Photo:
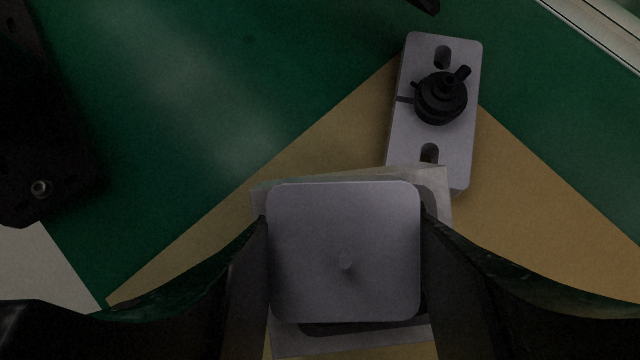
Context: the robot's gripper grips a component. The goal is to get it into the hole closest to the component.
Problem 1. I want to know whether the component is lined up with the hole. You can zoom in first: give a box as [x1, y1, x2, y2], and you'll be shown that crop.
[150, 0, 510, 360]
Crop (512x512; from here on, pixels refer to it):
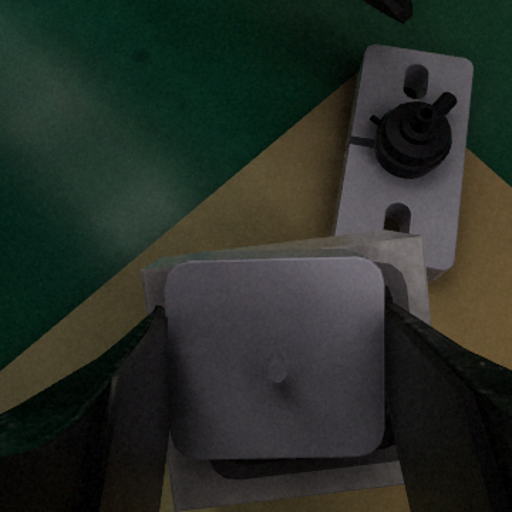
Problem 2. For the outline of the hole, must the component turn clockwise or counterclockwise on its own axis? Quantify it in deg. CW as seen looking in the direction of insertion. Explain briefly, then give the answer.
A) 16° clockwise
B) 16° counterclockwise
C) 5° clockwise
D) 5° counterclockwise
Across its leading end, its midline runs from (178, 341) to (367, 337)
Matched to the hole, that would run from (178, 350) to (366, 328)
So it's rolled about 5° clockwise
=> D
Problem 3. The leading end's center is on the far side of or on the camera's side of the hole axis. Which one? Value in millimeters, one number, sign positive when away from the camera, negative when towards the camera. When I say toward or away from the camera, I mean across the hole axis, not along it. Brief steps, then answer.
Leading end at (272, 339), hole at (306, 373)
Gap along the axis ≈ 4.7 mm
Pushed straight in, it lands at (271, 335)
Its miss has a component of 46.5 px towards the camera
Scale that way ≈ 3.26 px/mm
Offset = 46.5 / 3.26 = 14.3 mm
=> -14.3
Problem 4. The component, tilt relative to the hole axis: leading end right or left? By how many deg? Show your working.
Leading end at (272, 339)
30 mm back along its center line: (277, 372)
If it were straight, that would be at (279, 370)
The difference has a component of 2.9 px left
At about 4.25 px/mm, that's 2.9 / 4.25 = 0.7 mm
Its rear end leans asin(0.7 / 30) = 1° that way, so its leading end points right
=> right, 1°
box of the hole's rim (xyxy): [202, 274, 407, 468]
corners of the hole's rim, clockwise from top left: (202, 297), (390, 274), (407, 446), (224, 468)
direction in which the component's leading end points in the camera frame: [0.02, -0.10, 0.99]
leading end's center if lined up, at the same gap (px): (308, 377)
